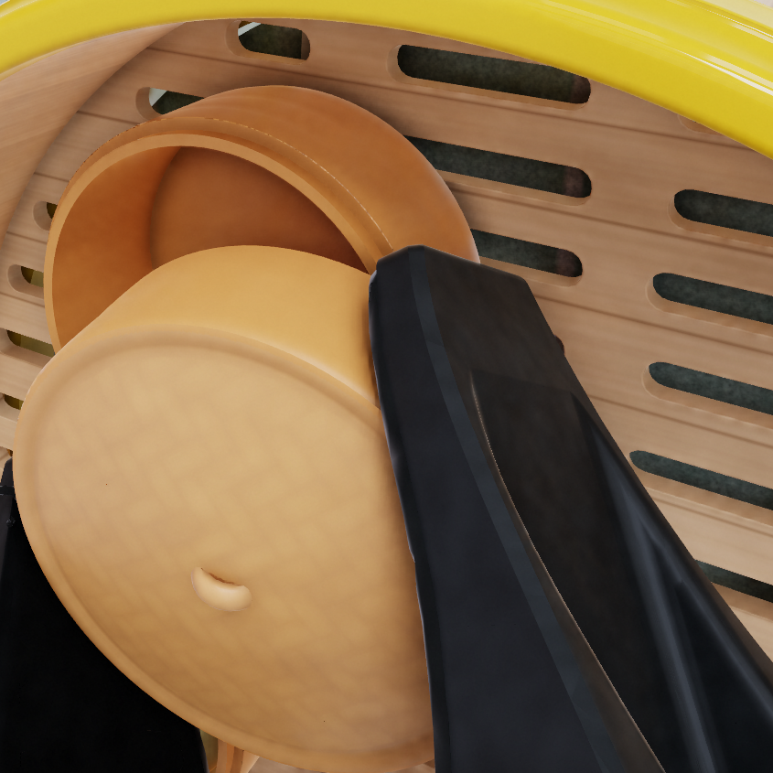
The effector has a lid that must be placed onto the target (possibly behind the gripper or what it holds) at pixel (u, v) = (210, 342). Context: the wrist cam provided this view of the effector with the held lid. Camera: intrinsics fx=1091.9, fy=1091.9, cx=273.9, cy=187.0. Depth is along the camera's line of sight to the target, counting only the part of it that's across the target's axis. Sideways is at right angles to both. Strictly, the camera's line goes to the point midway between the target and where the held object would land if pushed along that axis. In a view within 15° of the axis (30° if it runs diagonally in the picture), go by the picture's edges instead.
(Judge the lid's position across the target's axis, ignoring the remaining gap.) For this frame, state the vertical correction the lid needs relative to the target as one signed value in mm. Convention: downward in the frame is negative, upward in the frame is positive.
+20 mm

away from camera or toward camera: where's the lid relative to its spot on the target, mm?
toward camera, 5 mm

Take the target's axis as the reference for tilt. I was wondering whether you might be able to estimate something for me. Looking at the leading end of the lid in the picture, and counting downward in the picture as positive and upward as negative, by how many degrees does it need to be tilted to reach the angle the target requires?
+7°

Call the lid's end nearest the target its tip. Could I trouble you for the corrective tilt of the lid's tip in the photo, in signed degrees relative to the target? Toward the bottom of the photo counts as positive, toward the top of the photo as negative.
+7°
